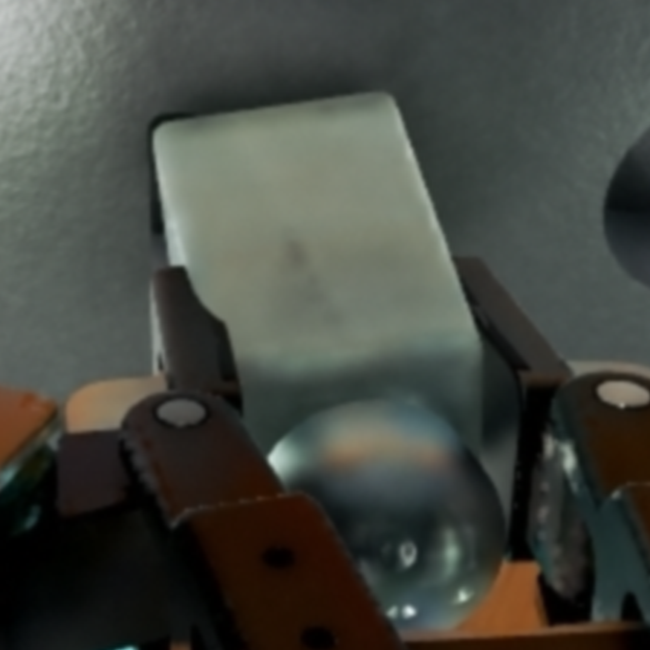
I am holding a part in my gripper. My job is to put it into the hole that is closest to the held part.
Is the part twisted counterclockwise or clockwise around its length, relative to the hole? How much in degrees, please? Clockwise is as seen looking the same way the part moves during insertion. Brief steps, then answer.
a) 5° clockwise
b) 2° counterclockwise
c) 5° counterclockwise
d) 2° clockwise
Across its leading end, its midline runs from [164, 224] to [396, 191]
Matched to the hole, that would run from [163, 214] to [396, 200]
So it's rolled about 5° counterclockwise
=> c
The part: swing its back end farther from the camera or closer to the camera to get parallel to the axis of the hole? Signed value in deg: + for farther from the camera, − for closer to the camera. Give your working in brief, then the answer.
If it were straight, the part would be seen about 31° from end-on
It's seen about 31° from end-on
Its back end leans 31 - 31 = 0°
=> 0
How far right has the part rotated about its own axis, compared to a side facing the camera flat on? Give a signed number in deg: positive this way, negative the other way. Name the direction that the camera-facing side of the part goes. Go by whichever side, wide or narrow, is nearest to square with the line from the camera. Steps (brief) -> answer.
Across its leading end, its midline runs from [164, 224] to [396, 191]
Square to the camera, that would run from [168, 241] to [393, 173]
So it's rolled about 10° right
=> 10
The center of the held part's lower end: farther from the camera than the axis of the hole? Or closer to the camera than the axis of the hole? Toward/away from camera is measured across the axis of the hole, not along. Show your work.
Leading end at [279, 207], hole at [272, 217]
Gap along the axis ≈ 2.7 mm
Pushed straight in, it lands at [277, 198]
Its miss has a component of 17.1 px closer to the camera
Scale that way ≈ 5.62 px/mm
Offset = 17.1 / 5.62 = 3.0 mm
=> closer
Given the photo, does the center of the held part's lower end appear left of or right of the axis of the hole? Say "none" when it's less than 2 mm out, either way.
none
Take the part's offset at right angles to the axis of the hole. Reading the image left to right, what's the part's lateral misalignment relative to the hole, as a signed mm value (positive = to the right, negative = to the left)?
+1.5 mm
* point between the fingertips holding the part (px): [314, 329]
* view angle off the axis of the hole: 32°
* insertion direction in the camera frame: [0.00, -0.51, 0.86]
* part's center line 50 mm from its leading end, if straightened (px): [334, 422]
